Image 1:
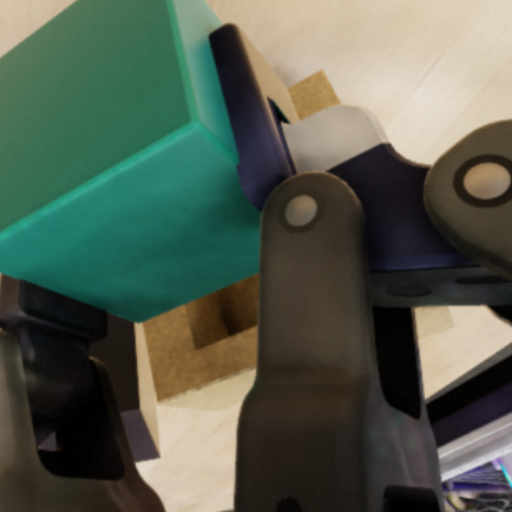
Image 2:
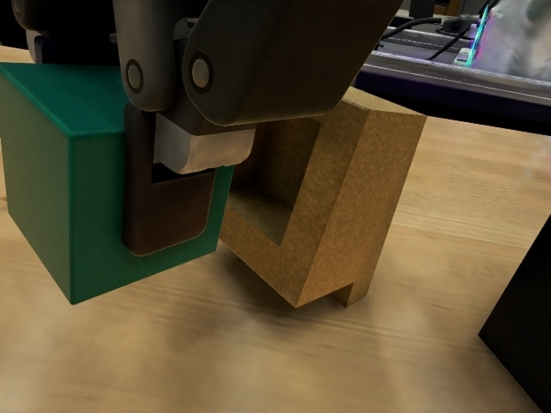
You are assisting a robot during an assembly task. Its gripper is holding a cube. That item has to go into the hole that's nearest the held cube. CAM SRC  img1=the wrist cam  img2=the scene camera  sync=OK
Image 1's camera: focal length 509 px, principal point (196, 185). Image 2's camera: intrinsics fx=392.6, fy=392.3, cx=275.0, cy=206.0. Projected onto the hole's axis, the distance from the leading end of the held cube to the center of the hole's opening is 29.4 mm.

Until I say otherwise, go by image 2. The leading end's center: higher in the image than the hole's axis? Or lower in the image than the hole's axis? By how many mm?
higher, 1.9 mm
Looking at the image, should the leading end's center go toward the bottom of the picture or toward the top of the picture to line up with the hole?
down
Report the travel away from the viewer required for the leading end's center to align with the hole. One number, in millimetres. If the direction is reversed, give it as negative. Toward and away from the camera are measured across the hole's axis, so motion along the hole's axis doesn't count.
-0.9
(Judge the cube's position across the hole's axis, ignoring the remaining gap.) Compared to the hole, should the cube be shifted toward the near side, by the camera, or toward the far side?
Toward the near side, 0.9 mm.
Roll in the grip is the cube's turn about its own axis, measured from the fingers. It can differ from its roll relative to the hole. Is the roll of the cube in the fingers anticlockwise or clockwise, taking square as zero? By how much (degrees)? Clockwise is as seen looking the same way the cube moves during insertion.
clockwise, 0.7°
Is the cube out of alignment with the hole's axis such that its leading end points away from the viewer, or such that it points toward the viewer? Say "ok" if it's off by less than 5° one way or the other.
ok
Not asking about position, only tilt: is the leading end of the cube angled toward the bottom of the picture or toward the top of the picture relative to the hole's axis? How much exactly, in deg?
up, 5.7°
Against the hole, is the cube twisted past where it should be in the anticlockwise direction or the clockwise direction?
clockwise
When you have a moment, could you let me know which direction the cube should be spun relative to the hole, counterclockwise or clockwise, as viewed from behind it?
Counterclockwise
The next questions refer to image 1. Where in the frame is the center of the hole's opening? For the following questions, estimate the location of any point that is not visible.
(247, 237)
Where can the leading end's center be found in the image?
(206, 198)
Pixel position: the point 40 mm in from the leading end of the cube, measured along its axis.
(84, 103)
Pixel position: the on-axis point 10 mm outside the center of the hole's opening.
(233, 225)
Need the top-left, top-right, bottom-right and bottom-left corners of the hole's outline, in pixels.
(160, 202), (296, 133), (363, 282), (195, 350)
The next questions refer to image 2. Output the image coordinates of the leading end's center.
(185, 159)
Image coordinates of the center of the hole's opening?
(255, 162)
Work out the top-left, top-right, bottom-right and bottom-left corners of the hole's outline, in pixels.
(232, 80), (321, 123), (280, 248), (207, 190)
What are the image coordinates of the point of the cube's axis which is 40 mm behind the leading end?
(51, 179)
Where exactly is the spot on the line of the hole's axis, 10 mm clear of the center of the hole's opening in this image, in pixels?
(234, 163)
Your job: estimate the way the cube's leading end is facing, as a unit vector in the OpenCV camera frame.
[0.68, -0.21, 0.71]
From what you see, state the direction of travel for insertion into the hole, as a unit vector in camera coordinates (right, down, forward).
[0.70, -0.11, 0.70]
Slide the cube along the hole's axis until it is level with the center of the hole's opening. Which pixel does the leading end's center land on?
(253, 157)
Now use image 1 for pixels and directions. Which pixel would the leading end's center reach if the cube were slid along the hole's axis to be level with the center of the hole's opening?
(254, 239)
